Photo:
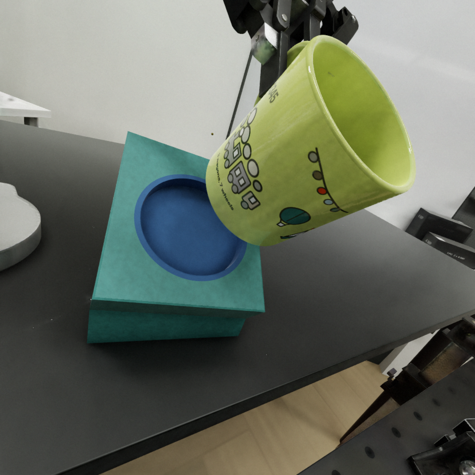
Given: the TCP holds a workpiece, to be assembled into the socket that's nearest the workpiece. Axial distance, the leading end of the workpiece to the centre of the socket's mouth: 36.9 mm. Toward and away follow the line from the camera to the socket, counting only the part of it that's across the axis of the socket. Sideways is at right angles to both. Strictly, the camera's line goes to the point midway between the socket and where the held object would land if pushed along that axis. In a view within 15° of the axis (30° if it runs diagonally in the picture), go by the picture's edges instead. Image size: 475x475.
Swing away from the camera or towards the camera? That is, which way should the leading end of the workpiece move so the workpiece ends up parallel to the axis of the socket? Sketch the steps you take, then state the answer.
Leading end at (253, 194)
50 mm back along its center line: (300, 160)
If it were straight, that would be at (295, 151)
The difference has a component of 1.9 px towards the camera
At about 0.85 px/mm, that's 1.9 / 0.85 = 2.2 mm
Its back end leans asin(2.2 / 50) = 3° that way, so its leading end points away from the camera
Answer: Towards
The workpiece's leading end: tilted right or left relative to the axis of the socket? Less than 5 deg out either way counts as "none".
Left
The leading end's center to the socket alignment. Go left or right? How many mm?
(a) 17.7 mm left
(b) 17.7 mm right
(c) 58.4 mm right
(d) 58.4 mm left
a
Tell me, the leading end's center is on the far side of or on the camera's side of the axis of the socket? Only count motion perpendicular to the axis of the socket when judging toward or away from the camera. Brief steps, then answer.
Leading end at (253, 194), socket at (196, 223)
Gap along the axis ≈ 36.9 mm
Pushed straight in, it lands at (230, 217)
Its miss has a component of 27.6 px away from the camera
Scale that way ≈ 0.93 px/mm
Offset = 27.6 / 0.93 = 29.7 mm
Answer: Far side
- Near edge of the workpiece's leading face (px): (225, 227)
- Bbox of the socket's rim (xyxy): [140, 178, 243, 275]
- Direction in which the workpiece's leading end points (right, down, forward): [-0.55, 0.30, 0.78]
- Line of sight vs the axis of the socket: 36 deg
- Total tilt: 8 deg
